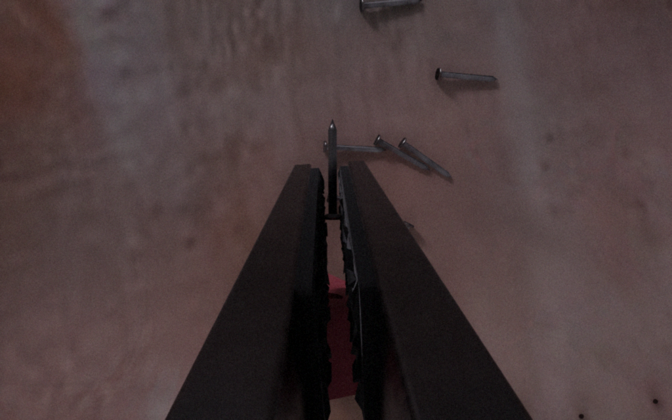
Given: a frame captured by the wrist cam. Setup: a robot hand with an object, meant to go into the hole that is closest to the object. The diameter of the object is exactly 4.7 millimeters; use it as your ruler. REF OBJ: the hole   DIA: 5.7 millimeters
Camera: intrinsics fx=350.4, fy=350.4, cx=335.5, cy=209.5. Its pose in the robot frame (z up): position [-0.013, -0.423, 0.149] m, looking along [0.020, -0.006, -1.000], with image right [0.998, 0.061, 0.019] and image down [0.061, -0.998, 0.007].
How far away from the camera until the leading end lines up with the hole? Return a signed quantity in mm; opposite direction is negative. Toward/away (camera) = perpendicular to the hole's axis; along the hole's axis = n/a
3.1
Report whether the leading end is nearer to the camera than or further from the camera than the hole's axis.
Nearer
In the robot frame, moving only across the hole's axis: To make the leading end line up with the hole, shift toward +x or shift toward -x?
+x
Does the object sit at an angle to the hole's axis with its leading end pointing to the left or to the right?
Right
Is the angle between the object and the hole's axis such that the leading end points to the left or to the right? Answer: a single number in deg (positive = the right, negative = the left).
8
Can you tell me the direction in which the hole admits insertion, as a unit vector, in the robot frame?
[-0.07, -1.00, 0.00]
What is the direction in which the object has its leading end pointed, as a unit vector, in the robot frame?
[0.06, -0.99, -0.09]
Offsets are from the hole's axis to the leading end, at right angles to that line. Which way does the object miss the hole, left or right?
left
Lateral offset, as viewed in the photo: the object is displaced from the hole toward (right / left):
Left
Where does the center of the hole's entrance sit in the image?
x=332, y=295
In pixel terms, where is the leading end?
x=332, y=218
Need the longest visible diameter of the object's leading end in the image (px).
19 px
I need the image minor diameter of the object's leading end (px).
2 px
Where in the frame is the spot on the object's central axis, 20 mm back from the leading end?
x=332, y=136
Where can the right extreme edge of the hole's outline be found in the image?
x=343, y=297
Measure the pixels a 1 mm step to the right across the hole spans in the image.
3.9
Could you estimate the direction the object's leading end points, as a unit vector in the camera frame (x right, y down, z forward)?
[0.00, 1.00, 0.09]
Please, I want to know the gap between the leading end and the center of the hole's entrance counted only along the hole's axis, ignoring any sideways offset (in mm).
19.5 mm
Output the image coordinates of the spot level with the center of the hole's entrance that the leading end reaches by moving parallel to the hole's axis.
x=322, y=297
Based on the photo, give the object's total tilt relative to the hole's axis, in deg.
9°
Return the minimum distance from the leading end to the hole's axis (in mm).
4.0 mm
